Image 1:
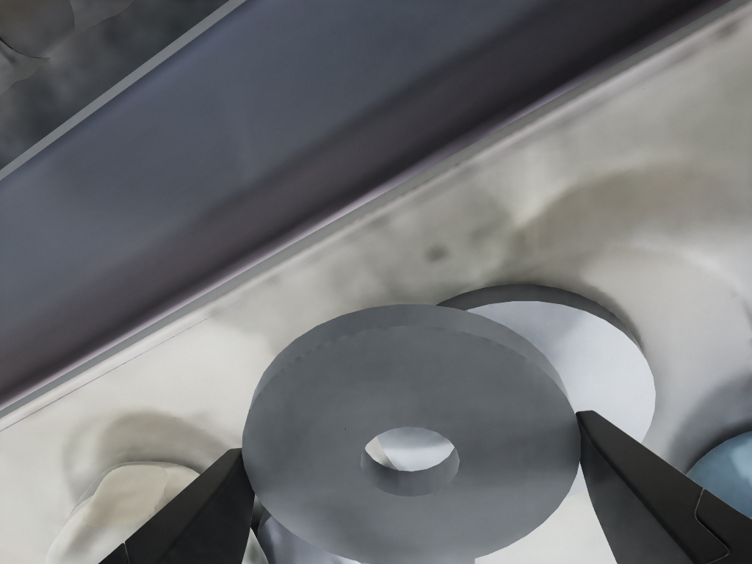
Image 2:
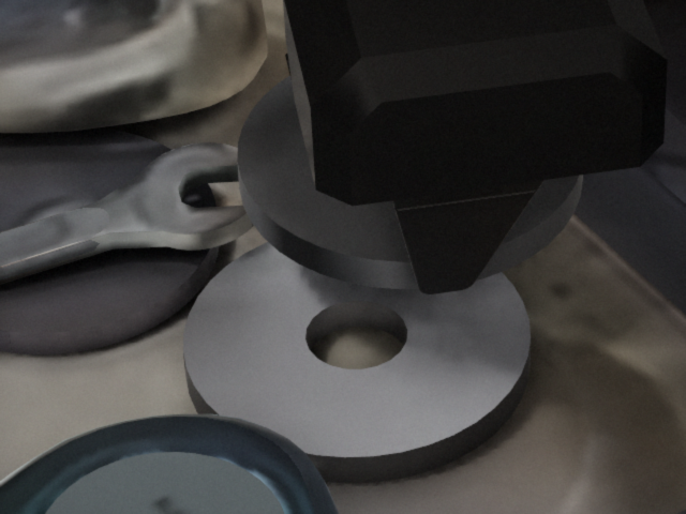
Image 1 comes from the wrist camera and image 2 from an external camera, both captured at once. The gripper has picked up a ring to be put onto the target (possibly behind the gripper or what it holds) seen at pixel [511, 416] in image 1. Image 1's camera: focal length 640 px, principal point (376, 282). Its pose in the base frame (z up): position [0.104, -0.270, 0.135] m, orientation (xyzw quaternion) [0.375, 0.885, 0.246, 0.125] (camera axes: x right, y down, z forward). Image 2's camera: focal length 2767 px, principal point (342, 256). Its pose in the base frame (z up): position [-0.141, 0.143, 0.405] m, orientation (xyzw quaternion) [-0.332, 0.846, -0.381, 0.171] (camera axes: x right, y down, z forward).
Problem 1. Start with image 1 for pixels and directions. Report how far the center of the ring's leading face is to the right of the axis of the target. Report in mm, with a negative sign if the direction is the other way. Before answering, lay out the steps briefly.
Leading end at (409, 438), target at (511, 416)
Gap along the axis ≈ 21.0 mm
Pushed straight on, it lands at (408, 378)
Its miss has a component of 98.2 px to the left
Scale that way ≈ 3.83 px/mm
Offset = 98.2 / 3.83 = 25.6 mm
Answer: -25.6

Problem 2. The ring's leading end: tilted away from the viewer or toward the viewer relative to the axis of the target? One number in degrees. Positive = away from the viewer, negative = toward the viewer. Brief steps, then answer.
Leading end at (409, 438)
10 mm back along its center line: (410, 471)
If it were straight, that would be at (409, 472)
The difference has a component of 0.3 px toward the viewer
At about 3.21 px/mm, that's 0.3 / 3.21 = 0.1 mm
Its back end leans asin(0.1 / 10) = 1° that way, so its leading end points away from the viewer
Answer: 1

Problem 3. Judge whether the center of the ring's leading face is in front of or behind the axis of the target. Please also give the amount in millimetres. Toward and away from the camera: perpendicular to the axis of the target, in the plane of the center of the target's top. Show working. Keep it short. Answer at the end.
Image 1: leading end at (409, 438), target at (511, 416)
Image 2: leading end at (410, 174), target at (356, 334)
Let g be the gap along the axis, d the offset away from image 1's camera, and s the offset to the right in image 1
s ≈ -25.6 mm
In image 1 it looks 1.2 mm out along the axis: 0.7 g + 0.71 d + 0.07 s = 1.2
In image 2 it looks 13.3 mm across the axis (right is positive): -0.99 d + 0.12 s = 13.3
Solving: g = 21.0 mm, d = -16.5 mm
Answer: in front, 16.5 mm

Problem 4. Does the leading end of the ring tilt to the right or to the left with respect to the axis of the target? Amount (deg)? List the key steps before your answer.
Leading end at (409, 438)
10 mm back along its center line: (410, 471)
If it were straight, that would be at (409, 472)
The difference has a component of 0.5 px to the right
At about 4.58 px/mm, that's 0.5 / 4.58 = 0.1 mm
Its back end leans asin(0.1 / 10) = 1° that way, so its leading end points to the left
Answer: left, 1°

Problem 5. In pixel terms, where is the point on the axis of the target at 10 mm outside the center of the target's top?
(517, 444)

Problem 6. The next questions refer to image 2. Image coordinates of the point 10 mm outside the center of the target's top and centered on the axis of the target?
(354, 299)

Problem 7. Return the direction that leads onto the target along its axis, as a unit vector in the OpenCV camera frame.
[0.04, 0.76, 0.65]

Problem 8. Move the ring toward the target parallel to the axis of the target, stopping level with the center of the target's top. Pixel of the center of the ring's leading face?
(412, 248)
